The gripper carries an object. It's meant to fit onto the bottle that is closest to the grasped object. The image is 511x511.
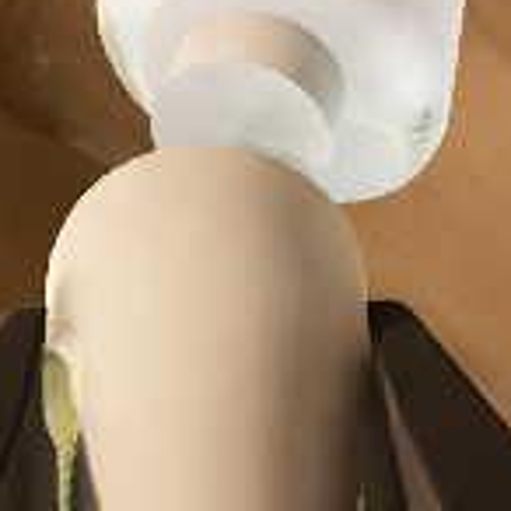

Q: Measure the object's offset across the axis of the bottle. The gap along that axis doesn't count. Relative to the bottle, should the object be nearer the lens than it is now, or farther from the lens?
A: Nearer
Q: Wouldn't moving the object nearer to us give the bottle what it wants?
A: Yes
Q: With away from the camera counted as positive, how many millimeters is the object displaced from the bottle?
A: 2.4 mm
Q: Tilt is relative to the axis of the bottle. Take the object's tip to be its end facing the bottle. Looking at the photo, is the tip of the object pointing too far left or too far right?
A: It's pointing too far left.
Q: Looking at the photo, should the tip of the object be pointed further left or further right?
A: It should be pointed further right.
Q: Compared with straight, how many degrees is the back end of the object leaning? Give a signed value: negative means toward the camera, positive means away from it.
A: -10°
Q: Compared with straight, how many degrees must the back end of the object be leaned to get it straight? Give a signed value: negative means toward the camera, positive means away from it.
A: +10°
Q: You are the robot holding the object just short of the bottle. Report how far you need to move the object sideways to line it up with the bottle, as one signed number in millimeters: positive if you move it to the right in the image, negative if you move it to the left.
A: -1.2 mm
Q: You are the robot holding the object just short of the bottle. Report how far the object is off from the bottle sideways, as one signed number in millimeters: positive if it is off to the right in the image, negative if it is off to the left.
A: +1.2 mm
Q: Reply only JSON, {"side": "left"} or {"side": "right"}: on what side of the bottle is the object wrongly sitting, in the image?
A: {"side": "right"}
